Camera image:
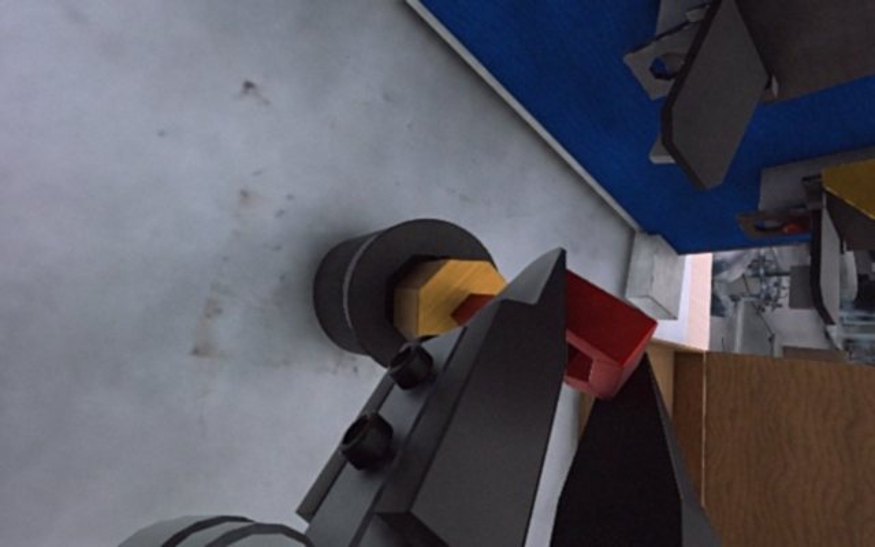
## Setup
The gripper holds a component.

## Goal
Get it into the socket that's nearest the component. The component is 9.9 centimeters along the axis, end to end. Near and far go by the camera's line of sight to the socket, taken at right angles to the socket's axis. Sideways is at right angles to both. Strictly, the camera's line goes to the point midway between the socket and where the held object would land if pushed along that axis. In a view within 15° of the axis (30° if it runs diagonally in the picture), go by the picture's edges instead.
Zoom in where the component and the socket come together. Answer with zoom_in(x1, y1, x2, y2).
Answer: zoom_in(270, 157, 660, 547)
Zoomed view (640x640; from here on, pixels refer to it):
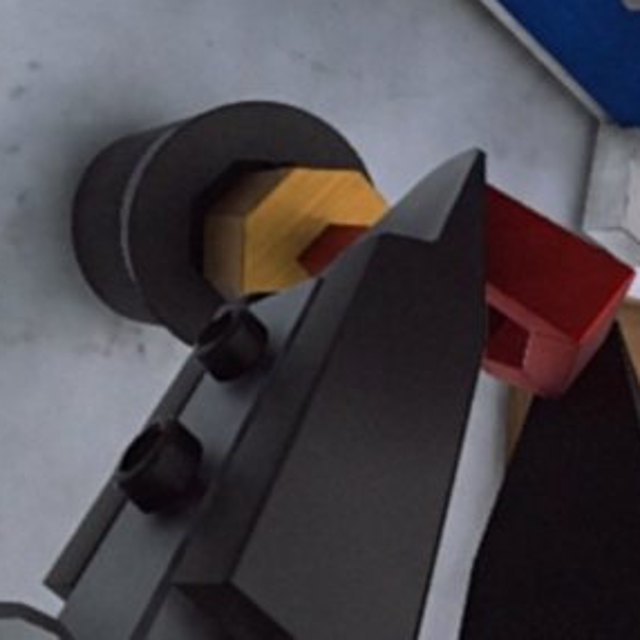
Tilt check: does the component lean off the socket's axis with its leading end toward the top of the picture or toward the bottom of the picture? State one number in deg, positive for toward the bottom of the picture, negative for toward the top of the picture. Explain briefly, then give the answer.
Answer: Leading end at [272, 245]
50 mm back along its center line: [372, 263]
If it were straight, that would be at [359, 279]
The difference has a component of 19.8 px toward the top of the picture
At about 6.13 px/mm, that's 19.8 / 6.13 = 3.2 mm
Its rear end leans asin(3.2 / 50) = 4° that way, so its leading end points toward the bottom of the picture
Final answer: 4
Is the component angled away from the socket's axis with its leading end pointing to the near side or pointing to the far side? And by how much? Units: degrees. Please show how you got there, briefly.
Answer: If it were straight, the component would be seen about 18° from end-on
It's seen about 19° from end-on
Its rear end leans 19 - 18 = 1° to the far side, so its leading end points to the near side
Final answer: 1° to the near side
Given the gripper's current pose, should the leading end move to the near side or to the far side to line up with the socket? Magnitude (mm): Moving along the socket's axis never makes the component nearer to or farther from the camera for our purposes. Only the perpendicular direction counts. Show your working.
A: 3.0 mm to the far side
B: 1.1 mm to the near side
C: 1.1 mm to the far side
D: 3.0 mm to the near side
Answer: Leading end at [272, 245], socket at [261, 232]
Gap along the axis ≈ 1.8 mm
Pushed straight in, it lands at [270, 244]
Its miss has a component of 12.2 px to the far side
Scale that way ≈ 4.05 px/mm
Offset = 12.2 / 4.05 = 3.0 mm
Final answer: D
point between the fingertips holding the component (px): [526, 235]
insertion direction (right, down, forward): [-0.29, -0.03, 0.96]
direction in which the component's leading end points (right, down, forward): [-0.33, 0.02, 0.94]
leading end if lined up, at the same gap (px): [263, 233]
